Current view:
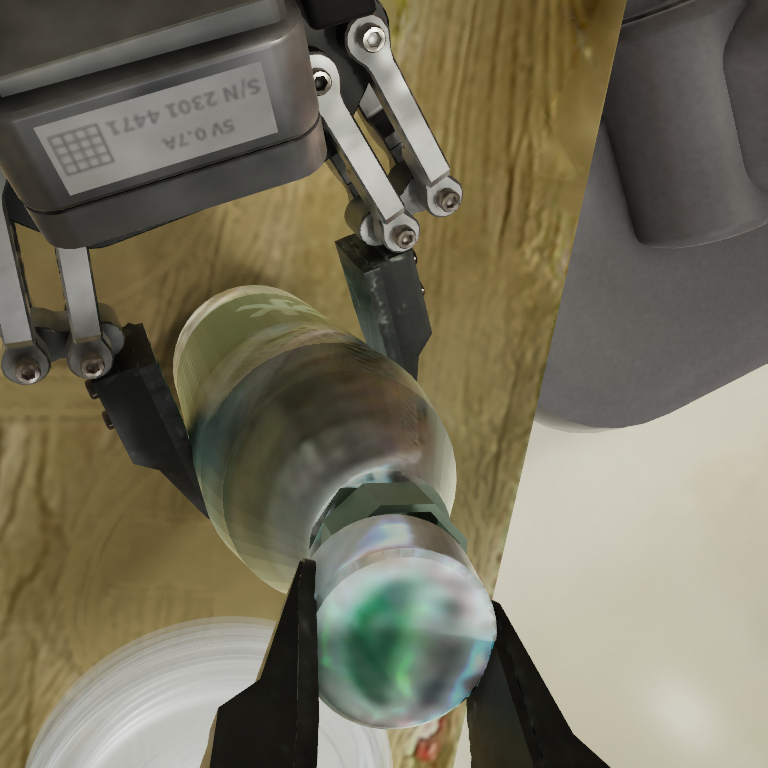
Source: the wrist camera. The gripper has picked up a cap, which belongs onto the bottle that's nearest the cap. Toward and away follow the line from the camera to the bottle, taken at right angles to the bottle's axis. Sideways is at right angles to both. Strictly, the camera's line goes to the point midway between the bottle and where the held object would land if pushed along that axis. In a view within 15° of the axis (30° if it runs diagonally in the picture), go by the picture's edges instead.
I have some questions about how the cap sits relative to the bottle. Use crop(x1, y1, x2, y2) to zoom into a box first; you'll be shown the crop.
crop(200, 420, 530, 750)
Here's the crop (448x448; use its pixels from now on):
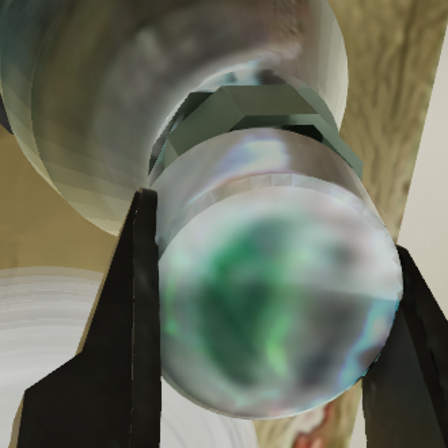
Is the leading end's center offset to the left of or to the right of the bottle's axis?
left
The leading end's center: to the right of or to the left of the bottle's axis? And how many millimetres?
5 mm left
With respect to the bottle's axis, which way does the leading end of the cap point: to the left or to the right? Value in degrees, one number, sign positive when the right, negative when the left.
7
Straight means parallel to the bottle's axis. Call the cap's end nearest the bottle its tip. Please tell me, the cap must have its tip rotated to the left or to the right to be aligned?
To the left.
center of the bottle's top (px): (274, 202)
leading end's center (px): (254, 242)
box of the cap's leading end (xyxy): [131, 125, 372, 352]
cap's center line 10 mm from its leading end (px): (267, 285)
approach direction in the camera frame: [-0.29, -0.24, 0.93]
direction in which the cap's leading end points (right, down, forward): [-0.15, -0.25, 0.96]
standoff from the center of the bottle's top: 5 mm
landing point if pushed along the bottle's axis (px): (241, 222)
